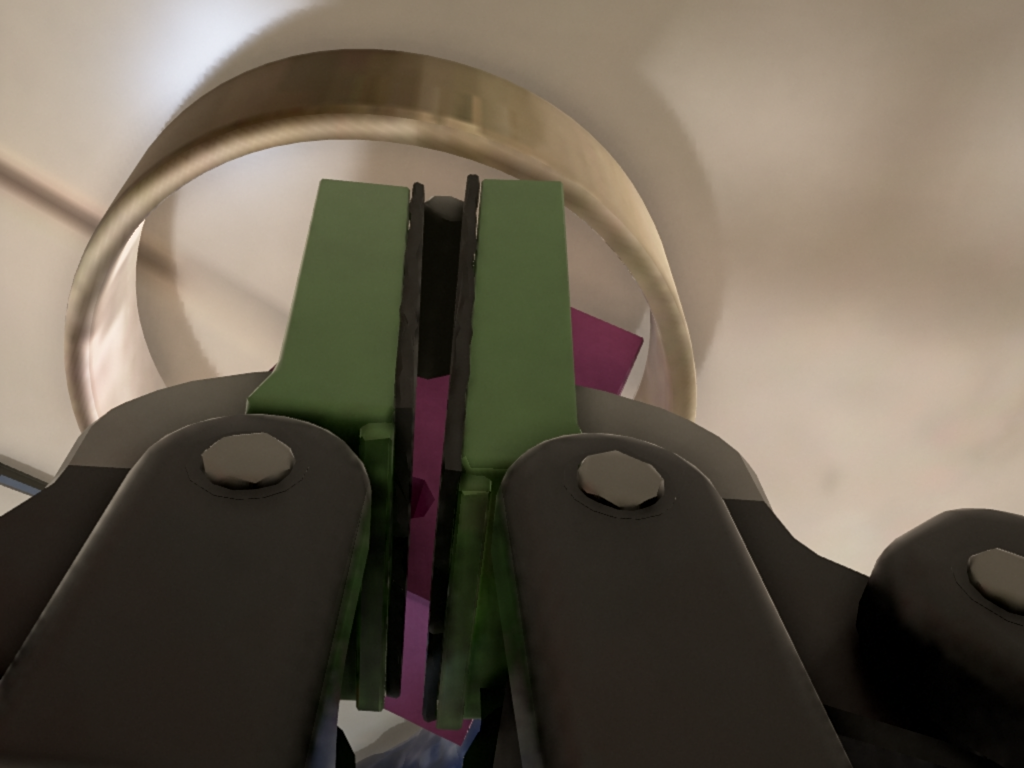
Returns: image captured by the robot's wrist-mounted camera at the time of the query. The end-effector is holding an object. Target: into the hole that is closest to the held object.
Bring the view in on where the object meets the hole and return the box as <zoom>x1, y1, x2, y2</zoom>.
<zoom>140, 120, 700, 680</zoom>
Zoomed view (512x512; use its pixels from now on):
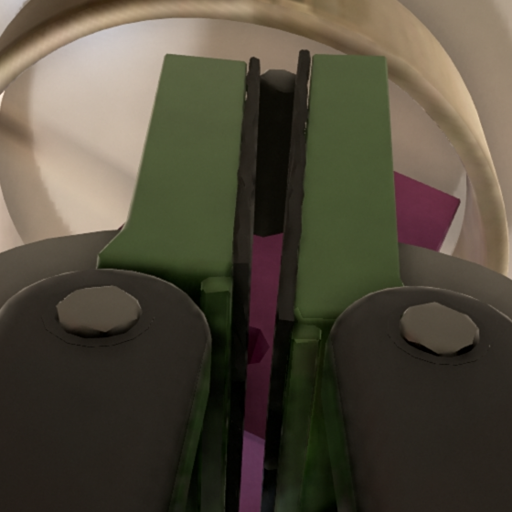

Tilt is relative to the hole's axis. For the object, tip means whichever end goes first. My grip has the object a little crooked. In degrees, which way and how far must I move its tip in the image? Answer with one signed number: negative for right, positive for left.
6°

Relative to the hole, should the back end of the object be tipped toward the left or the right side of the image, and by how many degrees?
Toward the right side, 6 degrees

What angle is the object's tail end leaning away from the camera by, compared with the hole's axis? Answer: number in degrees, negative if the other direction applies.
0

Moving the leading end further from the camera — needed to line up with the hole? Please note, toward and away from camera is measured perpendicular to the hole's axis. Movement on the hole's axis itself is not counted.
No
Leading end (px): [262, 222]
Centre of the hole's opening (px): [236, 341]
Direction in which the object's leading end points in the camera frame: [-0.17, 0.80, 0.58]
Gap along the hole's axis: 14 mm
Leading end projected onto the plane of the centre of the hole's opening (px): [236, 317]
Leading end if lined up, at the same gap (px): [263, 245]
